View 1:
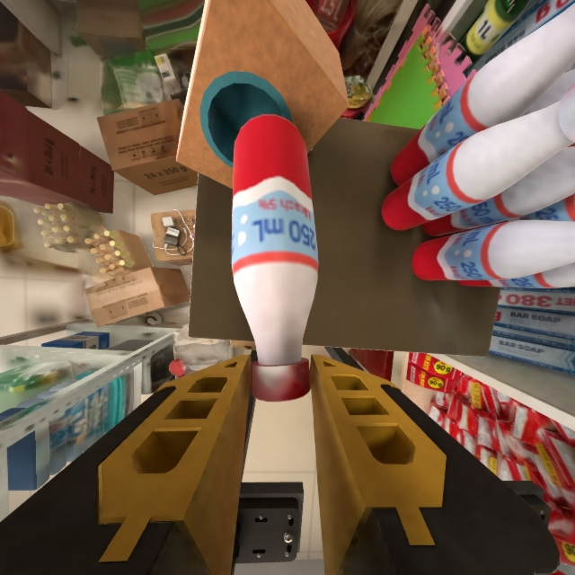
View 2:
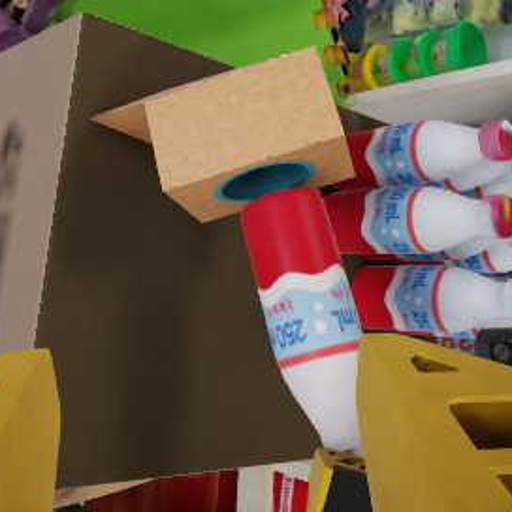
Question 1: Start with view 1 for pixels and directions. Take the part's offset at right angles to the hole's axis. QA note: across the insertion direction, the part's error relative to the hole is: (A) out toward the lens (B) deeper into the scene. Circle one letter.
B
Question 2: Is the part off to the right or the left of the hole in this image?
The right
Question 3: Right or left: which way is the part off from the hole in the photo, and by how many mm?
Right, 13 mm
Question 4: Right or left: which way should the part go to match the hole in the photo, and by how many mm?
Left, 13 mm
